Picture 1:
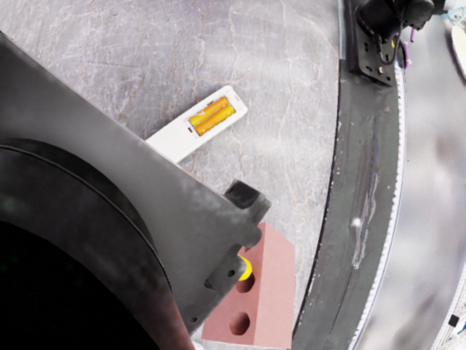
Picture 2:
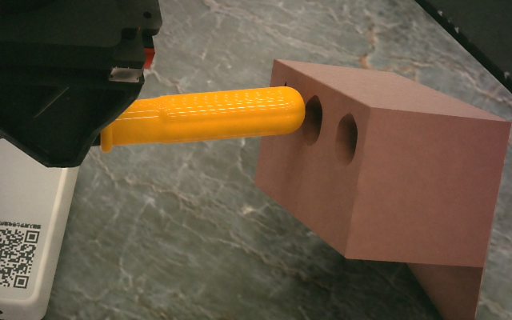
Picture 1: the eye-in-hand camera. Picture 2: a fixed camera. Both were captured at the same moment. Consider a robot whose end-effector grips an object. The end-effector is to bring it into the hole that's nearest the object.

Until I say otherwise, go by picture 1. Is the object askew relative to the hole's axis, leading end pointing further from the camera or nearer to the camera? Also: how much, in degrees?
14° nearer
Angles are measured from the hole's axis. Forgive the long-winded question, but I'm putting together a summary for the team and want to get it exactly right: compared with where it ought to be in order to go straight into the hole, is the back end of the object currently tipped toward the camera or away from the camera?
Away
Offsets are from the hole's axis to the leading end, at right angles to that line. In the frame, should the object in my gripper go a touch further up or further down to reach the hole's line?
down
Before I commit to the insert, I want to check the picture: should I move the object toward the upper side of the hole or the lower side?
Move it toward the lower side in the picture.
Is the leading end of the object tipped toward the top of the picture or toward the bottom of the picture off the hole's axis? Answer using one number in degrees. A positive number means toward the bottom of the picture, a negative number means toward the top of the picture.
1
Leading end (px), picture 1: [247, 273]
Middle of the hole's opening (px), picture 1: [245, 281]
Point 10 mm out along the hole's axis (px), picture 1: [236, 277]
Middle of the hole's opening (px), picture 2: [312, 120]
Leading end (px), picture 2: [303, 108]
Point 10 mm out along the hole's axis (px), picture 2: [285, 118]
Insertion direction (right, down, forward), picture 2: [0.94, 0.08, 0.34]
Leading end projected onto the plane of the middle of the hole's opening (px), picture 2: [308, 109]
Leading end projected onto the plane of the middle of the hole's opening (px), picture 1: [249, 274]
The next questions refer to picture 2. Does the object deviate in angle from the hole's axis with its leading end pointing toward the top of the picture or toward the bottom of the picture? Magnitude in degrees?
10° up
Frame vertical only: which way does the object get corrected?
Toward the bottom
